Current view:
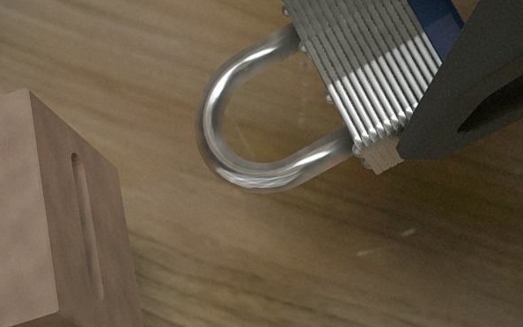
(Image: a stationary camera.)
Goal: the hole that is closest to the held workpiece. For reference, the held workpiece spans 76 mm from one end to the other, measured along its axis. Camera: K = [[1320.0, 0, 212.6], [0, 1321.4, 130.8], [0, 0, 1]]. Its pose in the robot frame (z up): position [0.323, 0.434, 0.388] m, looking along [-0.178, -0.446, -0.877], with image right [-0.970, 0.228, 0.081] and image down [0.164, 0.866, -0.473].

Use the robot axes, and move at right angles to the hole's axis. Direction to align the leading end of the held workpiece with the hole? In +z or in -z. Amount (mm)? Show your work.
Move down in the image ≈ 8.4 mm, along [-0.14, 0.90, -0.40]
Move away from the camera ≈ -3.7 mm, along [-0.40, -0.42, -0.81]
z: 8.4 × -0.4 + -3.7 × -0.81 = -0.4 mm
Answer: 0.4 mm -z
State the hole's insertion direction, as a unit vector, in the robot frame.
[0.91, -0.04, -0.42]
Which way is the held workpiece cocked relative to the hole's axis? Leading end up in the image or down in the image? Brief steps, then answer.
Leading end at (200, 154)
50 mm back along its center line: (368, 61)
If it were straight, that would be at (381, 94)
The difference has a component of 36.2 px up in the image
At about 3.92 px/mm, that's 36.2 / 3.92 = 9.2 mm
Its back end leans asin(9.2 / 50) = 11° that way, so its leading end points down in the image
Answer: Down
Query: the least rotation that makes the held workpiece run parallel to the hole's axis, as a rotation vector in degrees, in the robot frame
[-5, -1, -10]
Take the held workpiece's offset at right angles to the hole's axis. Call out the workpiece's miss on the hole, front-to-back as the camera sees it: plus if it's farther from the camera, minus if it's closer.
+3.7 mm
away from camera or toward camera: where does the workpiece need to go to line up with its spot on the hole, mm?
toward camera, 3.7 mm
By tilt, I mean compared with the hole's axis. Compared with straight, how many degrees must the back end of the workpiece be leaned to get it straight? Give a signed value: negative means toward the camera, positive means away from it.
-4°
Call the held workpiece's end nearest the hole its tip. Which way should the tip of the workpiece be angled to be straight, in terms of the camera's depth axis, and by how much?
Away from the camera, 4°
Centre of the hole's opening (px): (87, 225)
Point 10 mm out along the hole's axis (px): (121, 214)
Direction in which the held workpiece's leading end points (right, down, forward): [-0.86, 0.48, 0.15]
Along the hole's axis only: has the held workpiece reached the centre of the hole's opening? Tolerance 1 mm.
No
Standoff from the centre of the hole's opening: 34.5 mm
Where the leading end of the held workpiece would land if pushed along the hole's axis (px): (82, 194)
